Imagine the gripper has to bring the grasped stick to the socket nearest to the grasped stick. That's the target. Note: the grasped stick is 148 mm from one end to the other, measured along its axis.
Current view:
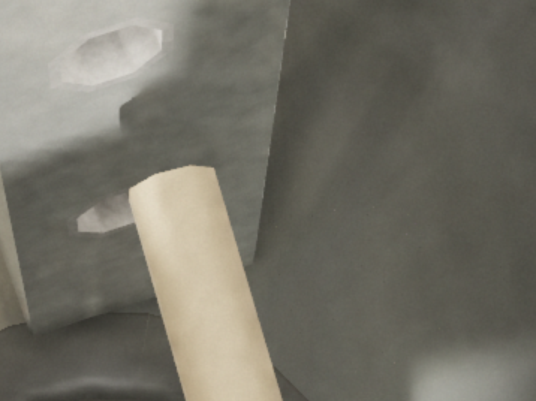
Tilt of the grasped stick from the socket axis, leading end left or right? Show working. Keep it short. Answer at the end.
Leading end at (171, 184)
20 mm back along its center line: (217, 344)
If it were straight, that would be at (230, 337)
The difference has a component of 14.2 px left
At about 8.74 px/mm, that's 14.2 / 8.74 = 1.6 mm
Its tail end leans asin(1.6 / 20) = 5° that way, so its leading end points right
Final answer: Right
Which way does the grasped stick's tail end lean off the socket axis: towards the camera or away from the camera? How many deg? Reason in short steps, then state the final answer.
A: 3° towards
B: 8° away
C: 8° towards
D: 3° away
If it were straight, the grasped stick would be seen about 69° from end-on
It's seen about 72° from end-on
Its tail end leans 72 - 69 = 3° away from the camera, so its leading end points towards the camera
Final answer: D
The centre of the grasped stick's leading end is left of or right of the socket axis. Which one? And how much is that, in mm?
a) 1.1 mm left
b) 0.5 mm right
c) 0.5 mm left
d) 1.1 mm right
d
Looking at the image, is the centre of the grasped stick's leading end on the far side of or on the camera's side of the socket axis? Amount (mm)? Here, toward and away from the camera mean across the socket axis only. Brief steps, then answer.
Leading end at (171, 184), socket at (111, 56)
Gap along the axis ≈ 15.9 mm
Pushed straight in, it lands at (126, 67)
Its miss has a component of 16.2 px away from the camera
Scale that way ≈ 3.56 px/mm
Offset = 16.2 / 3.56 = 4.6 mm
Final answer: Far side, 4.6 mm
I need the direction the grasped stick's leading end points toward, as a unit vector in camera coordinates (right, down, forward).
[-0.27, -0.94, 0.23]
